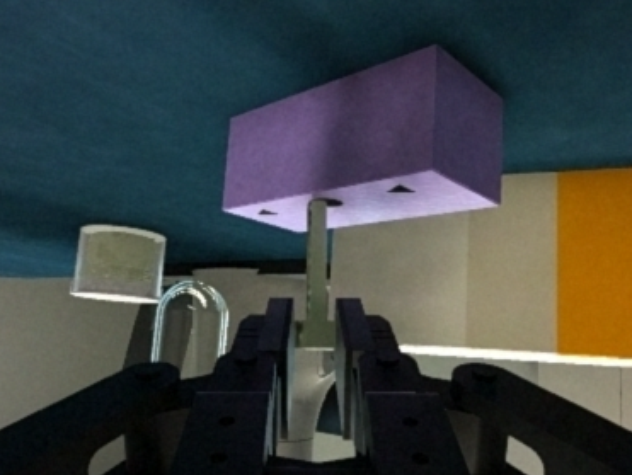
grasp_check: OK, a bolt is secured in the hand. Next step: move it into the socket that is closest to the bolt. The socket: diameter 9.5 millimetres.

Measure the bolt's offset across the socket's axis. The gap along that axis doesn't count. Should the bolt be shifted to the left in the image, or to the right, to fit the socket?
It should be shifted to the right.
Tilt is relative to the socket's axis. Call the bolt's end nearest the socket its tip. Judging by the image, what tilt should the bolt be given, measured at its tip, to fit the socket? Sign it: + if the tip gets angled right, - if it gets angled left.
3°
